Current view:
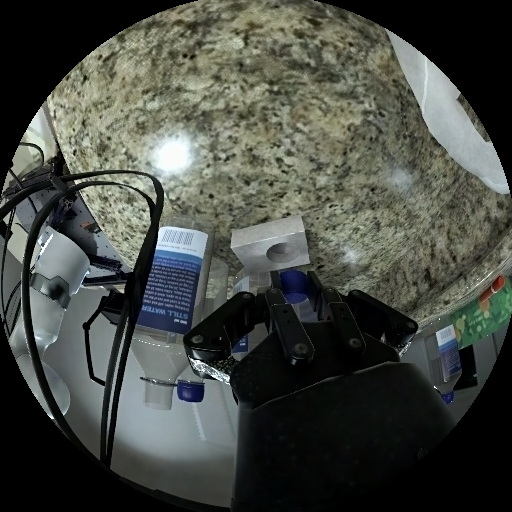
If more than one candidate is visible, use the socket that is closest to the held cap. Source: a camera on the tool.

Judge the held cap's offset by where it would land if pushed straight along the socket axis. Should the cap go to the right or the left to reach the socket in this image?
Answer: The left

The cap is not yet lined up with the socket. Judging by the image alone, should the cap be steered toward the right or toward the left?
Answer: Toward the left

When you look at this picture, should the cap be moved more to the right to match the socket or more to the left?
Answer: left

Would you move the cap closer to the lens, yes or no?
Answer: No

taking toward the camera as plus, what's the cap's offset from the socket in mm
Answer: +3.8 mm

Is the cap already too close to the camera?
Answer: Yes
